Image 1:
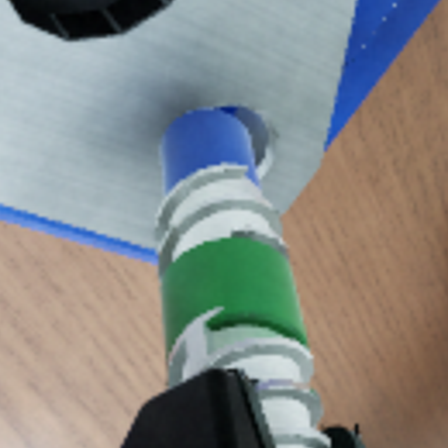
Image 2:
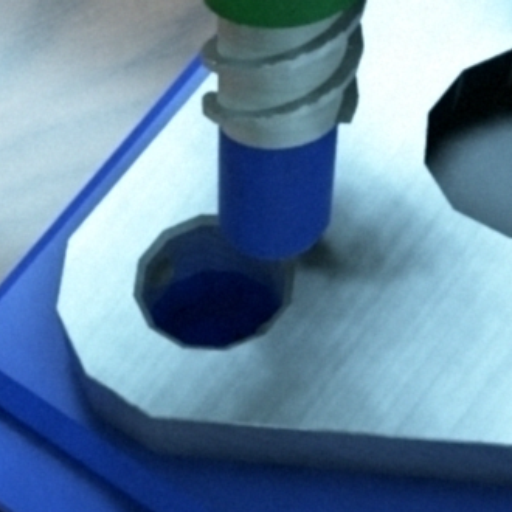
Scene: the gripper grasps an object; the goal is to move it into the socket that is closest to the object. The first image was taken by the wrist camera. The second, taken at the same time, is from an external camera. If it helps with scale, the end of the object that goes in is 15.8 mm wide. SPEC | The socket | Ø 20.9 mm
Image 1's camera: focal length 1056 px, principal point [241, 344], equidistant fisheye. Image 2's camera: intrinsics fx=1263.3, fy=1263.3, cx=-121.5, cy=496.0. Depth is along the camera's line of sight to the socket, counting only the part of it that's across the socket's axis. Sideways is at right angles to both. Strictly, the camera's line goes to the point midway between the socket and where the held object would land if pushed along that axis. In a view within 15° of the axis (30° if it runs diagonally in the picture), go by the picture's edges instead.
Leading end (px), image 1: [203, 137]
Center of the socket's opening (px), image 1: [220, 156]
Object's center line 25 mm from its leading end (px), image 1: [217, 227]
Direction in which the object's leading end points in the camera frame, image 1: [-0.11, -0.72, 0.69]
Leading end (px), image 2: [273, 232]
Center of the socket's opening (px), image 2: [213, 280]
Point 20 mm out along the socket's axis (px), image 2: [210, 206]
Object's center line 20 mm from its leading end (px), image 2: [278, 115]
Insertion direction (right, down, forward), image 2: [0.26, 0.35, 0.90]
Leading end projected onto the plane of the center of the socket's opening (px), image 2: [272, 246]
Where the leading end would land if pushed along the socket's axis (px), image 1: [194, 125]
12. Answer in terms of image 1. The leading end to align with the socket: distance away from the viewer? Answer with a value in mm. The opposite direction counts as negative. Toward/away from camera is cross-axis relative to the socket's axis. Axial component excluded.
10.1
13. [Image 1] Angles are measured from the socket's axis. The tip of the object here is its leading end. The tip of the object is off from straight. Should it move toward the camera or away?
toward
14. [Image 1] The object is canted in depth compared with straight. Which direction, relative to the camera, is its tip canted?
Away from the camera
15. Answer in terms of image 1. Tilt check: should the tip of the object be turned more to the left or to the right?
left
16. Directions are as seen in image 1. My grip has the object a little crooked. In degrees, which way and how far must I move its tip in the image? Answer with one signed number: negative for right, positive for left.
15.8°
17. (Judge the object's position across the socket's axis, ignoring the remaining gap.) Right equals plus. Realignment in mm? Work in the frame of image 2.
-8.5 mm
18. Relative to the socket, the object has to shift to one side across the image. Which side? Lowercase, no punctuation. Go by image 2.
left
